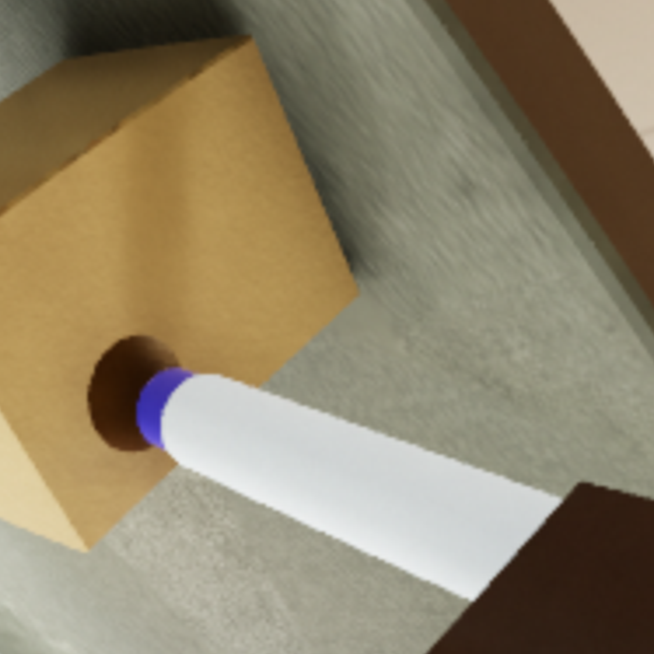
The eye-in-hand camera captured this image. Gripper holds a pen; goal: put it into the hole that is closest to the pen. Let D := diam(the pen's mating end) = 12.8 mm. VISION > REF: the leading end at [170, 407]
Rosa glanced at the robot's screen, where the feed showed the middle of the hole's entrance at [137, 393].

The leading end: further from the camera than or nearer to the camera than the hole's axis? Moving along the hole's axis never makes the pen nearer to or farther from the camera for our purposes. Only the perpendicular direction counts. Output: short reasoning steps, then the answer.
Leading end at [170, 407], hole at [137, 393]
Gap along the axis ≈ 3.5 mm
Pushed straight in, it lands at [155, 404]
Its miss has a component of 19.8 px further from the camera
Scale that way ≈ 5.75 px/mm
Offset = 19.8 / 5.75 = 3.4 mm
Final answer: Further

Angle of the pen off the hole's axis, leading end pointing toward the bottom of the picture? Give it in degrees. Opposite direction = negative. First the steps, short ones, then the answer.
Leading end at [170, 407]
50 mm back along its center line: [411, 507]
If it were straight, that would be at [442, 468]
The difference has a component of 44.2 px toward the bottom of the picture
At about 9.18 px/mm, that's 44.2 / 9.18 = 4.8 mm
Its back end leans asin(4.8 / 50) = 6° that way, so its leading end points toward the top of the picture
Final answer: -6

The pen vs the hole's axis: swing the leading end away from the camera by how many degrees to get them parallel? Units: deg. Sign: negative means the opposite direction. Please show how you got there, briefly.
Leading end at [170, 407]
50 mm back along its center line: [411, 507]
If it were straight, that would be at [442, 468]
The difference has a component of 19.8 px nearer to the camera
At about 5.93 px/mm, that's 19.8 / 5.93 = 3.3 mm
Its back end leans asin(3.3 / 50) = 4° that way, so its leading end points further from the camera
Final answer: -4

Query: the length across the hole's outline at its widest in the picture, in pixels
119 px

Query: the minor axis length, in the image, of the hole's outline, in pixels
95 px

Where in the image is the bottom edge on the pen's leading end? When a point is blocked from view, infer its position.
[159, 446]

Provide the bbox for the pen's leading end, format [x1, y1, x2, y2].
[135, 367, 203, 447]

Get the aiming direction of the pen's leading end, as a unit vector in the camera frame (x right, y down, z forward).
[-0.73, -0.25, 0.63]

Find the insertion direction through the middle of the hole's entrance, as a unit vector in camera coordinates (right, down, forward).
[-0.79, -0.17, 0.58]
